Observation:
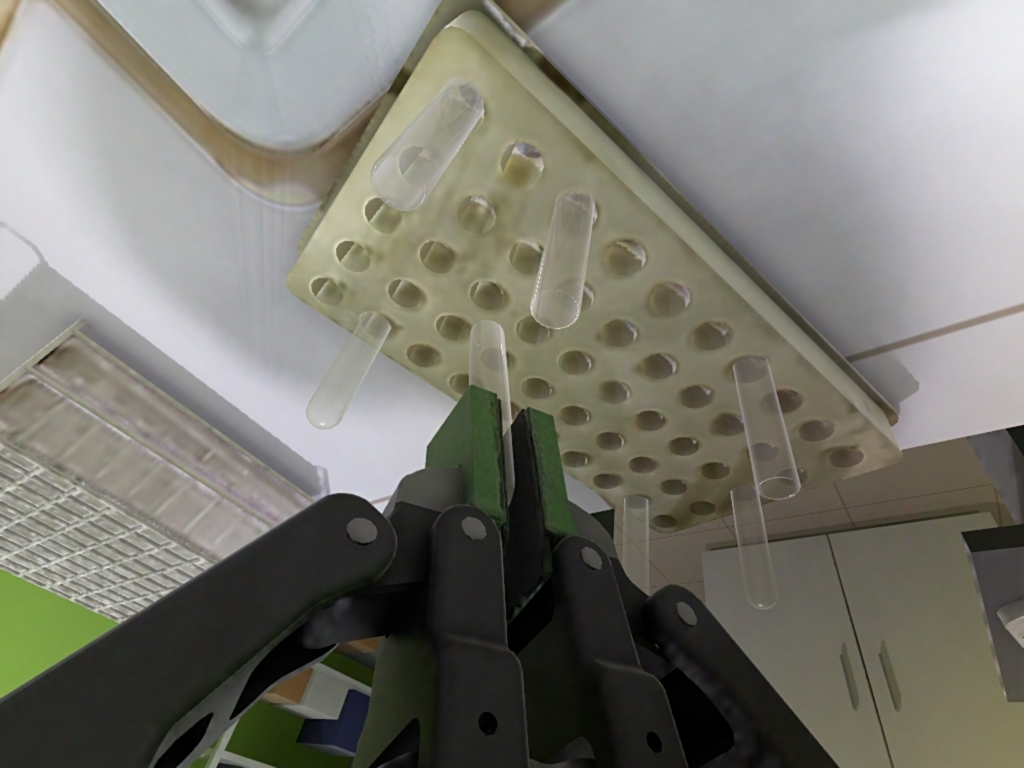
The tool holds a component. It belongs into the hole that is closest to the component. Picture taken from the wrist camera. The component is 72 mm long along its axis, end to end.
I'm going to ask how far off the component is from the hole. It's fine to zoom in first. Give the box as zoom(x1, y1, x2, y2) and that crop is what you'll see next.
zoom(390, 250, 590, 450)
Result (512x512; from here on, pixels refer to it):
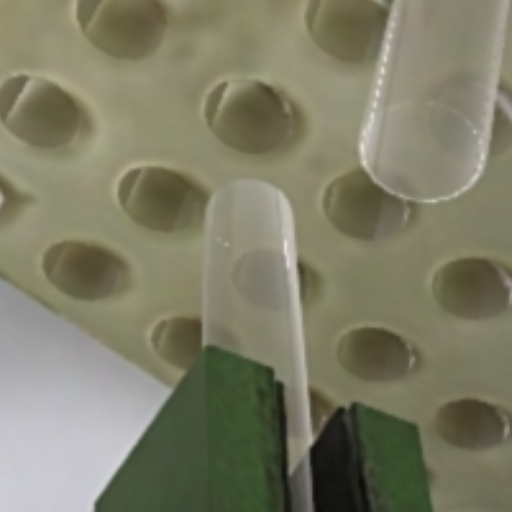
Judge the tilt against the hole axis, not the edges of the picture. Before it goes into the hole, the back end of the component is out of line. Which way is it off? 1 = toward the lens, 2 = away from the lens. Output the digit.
1
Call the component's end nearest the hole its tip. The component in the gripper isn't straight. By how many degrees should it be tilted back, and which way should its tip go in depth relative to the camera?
12°, tip toward the camera
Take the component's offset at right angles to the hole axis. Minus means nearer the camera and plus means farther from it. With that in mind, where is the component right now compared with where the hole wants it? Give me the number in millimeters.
+3 mm
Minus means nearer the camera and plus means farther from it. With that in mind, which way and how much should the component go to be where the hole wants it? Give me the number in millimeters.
-3 mm
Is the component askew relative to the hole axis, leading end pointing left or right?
left
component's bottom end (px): [248, 216]
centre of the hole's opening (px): [248, 117]
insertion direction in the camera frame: [0.18, -0.70, 0.69]
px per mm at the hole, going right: 7.4
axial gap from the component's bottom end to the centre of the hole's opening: 16 mm
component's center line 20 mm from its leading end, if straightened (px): [212, 322]
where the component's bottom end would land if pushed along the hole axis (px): [272, 143]
